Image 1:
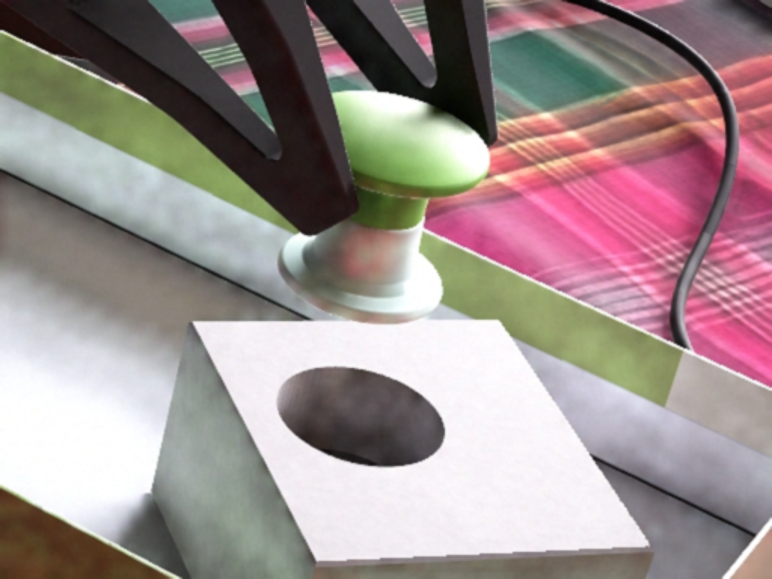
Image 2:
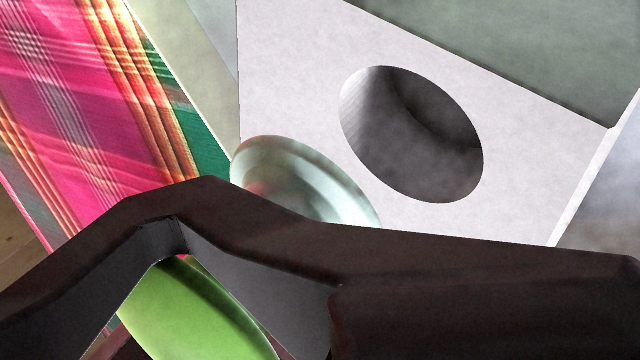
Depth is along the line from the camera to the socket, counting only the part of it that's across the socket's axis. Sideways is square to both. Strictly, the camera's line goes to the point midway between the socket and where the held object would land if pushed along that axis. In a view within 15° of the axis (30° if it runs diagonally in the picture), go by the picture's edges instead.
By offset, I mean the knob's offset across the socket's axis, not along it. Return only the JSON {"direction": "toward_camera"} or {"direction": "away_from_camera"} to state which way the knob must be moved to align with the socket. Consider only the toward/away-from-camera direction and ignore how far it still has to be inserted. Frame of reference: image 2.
{"direction": "away_from_camera"}

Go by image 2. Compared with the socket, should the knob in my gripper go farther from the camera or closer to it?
It should go farther from the camera.
